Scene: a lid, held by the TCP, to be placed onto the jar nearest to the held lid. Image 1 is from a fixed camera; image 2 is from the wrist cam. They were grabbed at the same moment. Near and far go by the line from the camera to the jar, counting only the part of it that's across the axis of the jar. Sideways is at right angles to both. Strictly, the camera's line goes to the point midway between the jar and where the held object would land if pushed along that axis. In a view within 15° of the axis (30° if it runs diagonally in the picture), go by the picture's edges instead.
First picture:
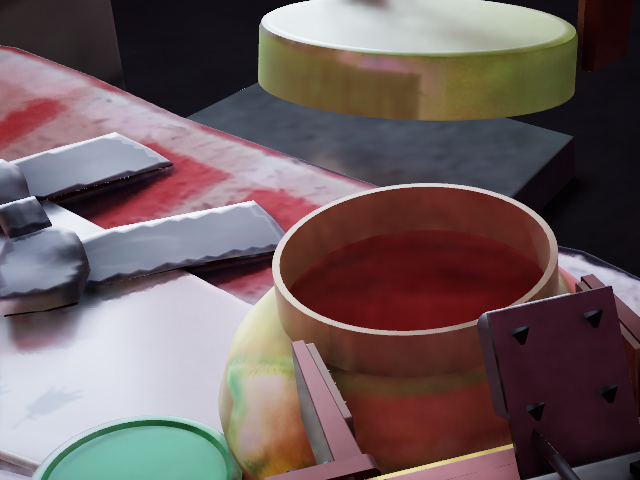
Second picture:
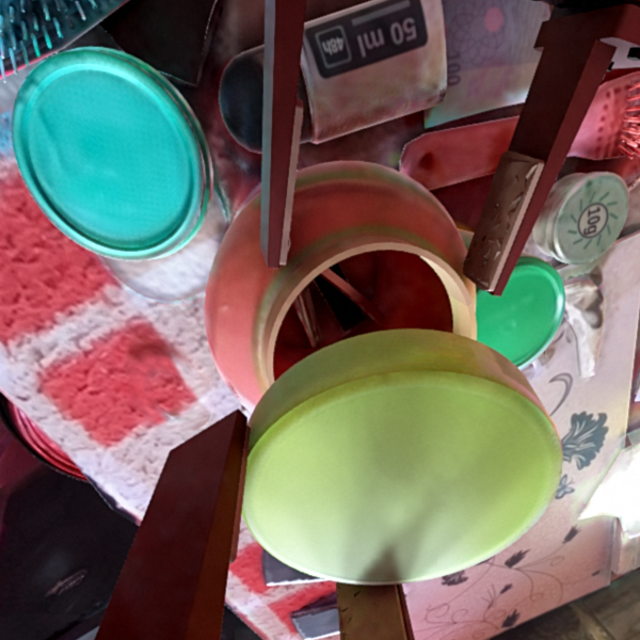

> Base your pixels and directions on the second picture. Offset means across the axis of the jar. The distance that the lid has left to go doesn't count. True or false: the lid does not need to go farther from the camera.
True
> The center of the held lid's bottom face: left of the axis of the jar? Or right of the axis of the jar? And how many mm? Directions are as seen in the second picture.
14.5 mm left
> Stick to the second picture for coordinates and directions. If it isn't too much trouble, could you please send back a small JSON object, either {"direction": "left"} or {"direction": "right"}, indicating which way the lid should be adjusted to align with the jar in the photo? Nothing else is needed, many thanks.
{"direction": "right"}
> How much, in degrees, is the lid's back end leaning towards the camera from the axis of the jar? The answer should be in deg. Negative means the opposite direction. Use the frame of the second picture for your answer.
-1
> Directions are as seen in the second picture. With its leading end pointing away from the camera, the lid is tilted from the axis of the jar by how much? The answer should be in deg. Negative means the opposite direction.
-1
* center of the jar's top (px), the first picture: [413, 253]
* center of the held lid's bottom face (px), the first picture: [415, 82]
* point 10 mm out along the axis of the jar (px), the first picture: [411, 222]
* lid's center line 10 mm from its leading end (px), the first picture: [417, 45]
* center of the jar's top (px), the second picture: [375, 362]
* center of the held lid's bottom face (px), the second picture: [389, 462]
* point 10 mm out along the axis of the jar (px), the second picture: [384, 373]
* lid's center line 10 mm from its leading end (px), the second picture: [394, 488]
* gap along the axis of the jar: 44.7 mm
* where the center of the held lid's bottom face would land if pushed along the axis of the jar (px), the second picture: [349, 394]
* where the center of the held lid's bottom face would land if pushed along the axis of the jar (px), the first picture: [425, 225]
